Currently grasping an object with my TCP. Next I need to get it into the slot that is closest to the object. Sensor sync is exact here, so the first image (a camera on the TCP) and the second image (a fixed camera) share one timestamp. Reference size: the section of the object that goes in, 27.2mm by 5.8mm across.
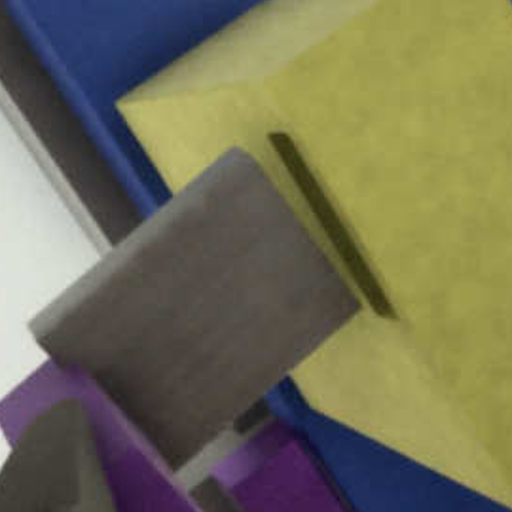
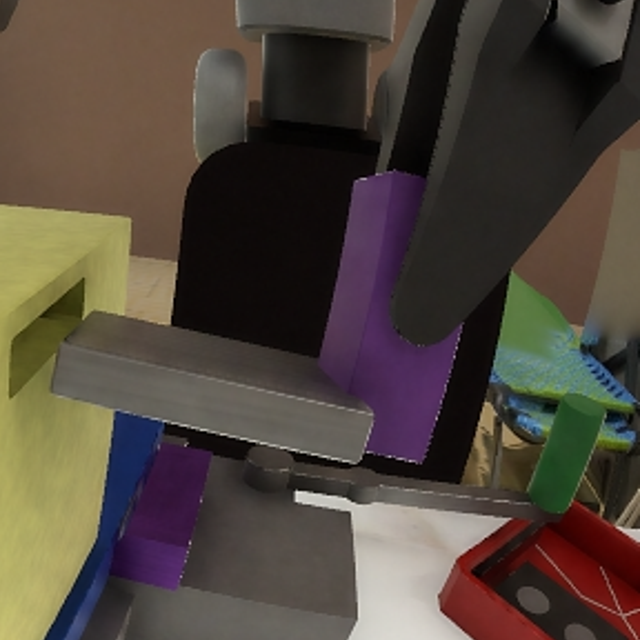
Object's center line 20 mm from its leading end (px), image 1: (181, 331)

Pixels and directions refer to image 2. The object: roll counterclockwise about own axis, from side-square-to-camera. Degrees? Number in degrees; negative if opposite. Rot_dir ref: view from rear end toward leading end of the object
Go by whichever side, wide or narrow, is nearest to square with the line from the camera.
+11.7
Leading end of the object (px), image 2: (72, 344)
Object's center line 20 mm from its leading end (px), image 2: (232, 380)
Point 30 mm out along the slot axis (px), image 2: (291, 369)
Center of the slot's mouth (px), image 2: (52, 330)
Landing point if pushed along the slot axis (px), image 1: (322, 212)

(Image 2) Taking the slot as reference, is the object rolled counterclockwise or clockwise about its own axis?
Clockwise

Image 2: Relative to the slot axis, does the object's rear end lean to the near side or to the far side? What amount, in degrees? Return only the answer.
Far side, 8.2°
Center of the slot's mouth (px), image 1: (333, 228)

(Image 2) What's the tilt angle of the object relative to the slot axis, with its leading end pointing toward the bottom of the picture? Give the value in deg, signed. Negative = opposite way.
-3.0

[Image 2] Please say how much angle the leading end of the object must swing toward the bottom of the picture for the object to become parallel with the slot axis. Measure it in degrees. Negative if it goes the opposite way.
+3.0
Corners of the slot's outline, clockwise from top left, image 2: (10, 340), (85, 275), (82, 322), (8, 402)
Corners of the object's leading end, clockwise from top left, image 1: (233, 142), (251, 151), (366, 308), (346, 294)
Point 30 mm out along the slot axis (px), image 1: (144, 368)
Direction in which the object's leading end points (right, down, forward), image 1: [0.75, -0.66, 0.06]
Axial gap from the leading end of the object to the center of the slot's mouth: 3.4 mm
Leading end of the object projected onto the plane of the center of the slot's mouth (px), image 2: (46, 340)
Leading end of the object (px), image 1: (301, 227)
